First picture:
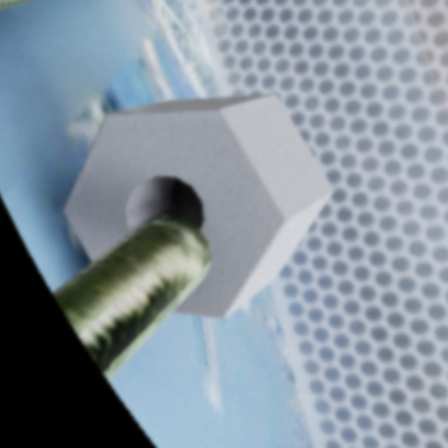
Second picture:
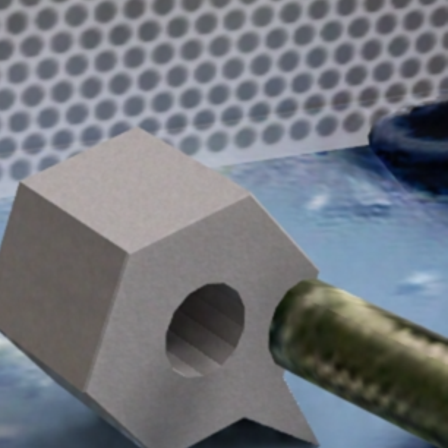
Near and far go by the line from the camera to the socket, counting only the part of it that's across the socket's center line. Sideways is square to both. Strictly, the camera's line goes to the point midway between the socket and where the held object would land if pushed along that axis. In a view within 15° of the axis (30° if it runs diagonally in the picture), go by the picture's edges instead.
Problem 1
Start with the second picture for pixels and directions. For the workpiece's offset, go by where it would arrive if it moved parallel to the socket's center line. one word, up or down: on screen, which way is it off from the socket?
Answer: up
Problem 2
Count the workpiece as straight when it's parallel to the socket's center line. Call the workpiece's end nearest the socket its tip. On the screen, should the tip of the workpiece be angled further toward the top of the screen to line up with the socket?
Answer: Yes
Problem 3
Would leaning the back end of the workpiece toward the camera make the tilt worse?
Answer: No
